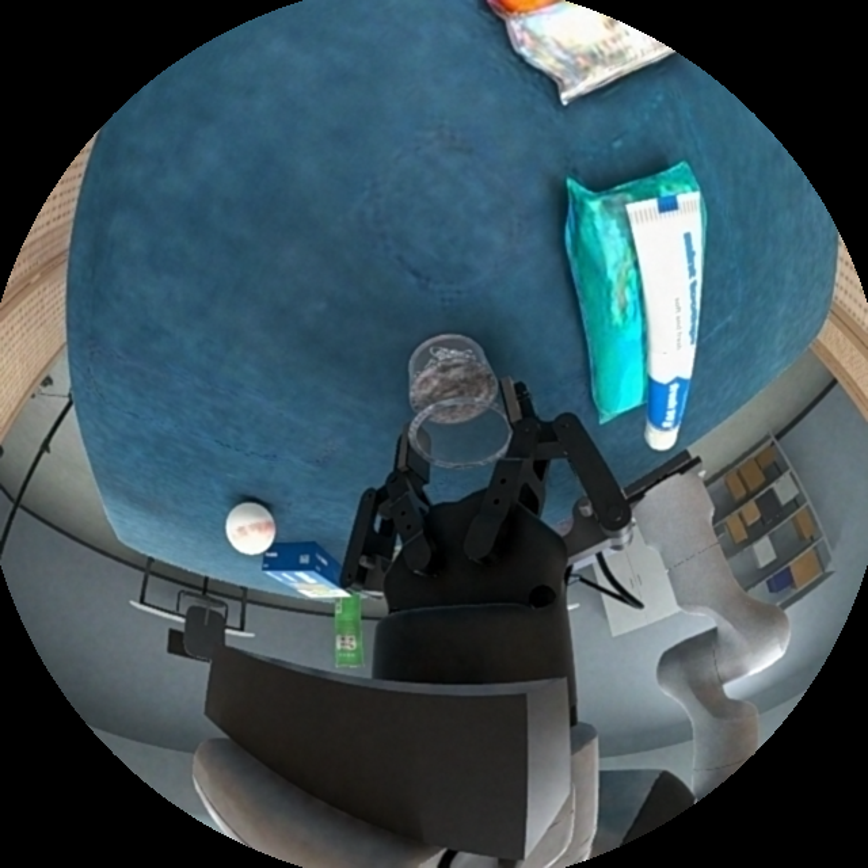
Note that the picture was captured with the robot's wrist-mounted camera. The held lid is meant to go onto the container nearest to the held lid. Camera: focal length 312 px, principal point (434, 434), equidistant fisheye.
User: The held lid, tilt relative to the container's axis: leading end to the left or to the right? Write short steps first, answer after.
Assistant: Leading end at (462, 429)
10 mm back along its center line: (463, 443)
If it were straight, that would be at (465, 443)
The difference has a component of 1.9 px to the left
At about 1.82 px/mm, that's 1.9 / 1.82 = 1.0 mm
Its back end leans asin(1.0 / 10) = 6° that way, so its leading end points to the right
Answer: Right
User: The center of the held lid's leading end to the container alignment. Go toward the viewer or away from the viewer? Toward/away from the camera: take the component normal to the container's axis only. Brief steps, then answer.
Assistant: Leading end at (462, 429), container at (453, 393)
Gap along the axis ≈ 33.7 mm
Pushed straight on, it lands at (453, 390)
Its miss has a component of 3.3 px toward the viewer
Scale that way ≈ 1.13 px/mm
Offset = 3.3 / 1.13 = 2.9 mm
Answer: Away
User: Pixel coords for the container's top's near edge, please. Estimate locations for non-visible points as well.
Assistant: (445, 358)
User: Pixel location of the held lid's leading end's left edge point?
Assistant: (411, 436)
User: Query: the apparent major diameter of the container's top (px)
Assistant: 89 px
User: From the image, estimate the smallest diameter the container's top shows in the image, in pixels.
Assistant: 65 px
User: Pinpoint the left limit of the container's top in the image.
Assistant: (410, 404)
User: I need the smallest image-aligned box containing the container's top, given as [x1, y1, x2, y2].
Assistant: [409, 357, 497, 424]
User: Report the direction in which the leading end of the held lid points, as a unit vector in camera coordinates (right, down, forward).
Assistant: [0.00, -0.76, 0.65]
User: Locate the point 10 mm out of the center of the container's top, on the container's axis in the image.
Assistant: (456, 404)
